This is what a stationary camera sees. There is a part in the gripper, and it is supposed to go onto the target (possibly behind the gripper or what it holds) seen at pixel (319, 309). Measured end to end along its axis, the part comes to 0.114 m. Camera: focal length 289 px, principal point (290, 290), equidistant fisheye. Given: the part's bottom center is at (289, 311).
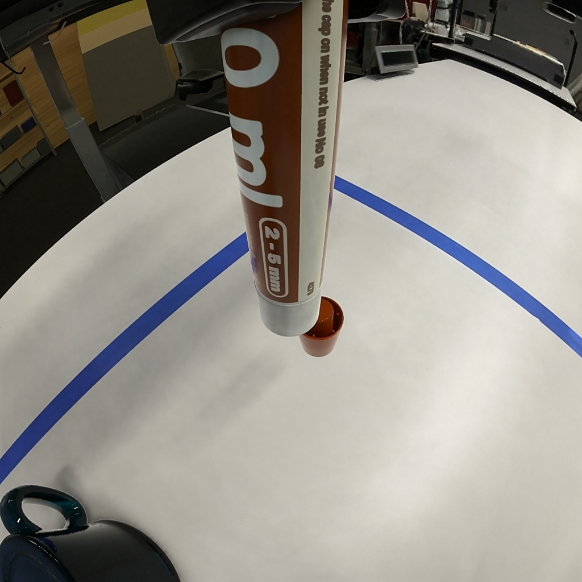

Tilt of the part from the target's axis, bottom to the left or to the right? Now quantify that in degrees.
4 degrees left
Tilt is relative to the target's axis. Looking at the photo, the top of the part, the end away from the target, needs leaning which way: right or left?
left
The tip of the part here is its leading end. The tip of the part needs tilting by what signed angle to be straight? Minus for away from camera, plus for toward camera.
-3°
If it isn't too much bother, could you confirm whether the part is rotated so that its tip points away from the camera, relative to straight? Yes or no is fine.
No
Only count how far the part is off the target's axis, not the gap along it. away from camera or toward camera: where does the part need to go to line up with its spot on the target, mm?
away from camera, 7.1 mm
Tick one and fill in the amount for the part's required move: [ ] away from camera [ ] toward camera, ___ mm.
Away from camera, 7.1 mm
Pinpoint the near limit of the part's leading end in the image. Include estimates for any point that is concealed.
(290, 337)
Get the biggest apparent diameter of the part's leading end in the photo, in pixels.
59
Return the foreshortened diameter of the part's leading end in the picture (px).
50
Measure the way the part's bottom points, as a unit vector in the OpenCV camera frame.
[0.01, 0.59, 0.81]
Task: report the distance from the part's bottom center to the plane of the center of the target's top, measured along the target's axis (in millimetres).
13.0
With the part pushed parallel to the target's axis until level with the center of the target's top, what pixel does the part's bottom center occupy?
(292, 329)
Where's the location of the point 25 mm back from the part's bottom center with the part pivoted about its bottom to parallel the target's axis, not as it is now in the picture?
(280, 257)
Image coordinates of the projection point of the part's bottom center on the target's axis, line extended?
(319, 289)
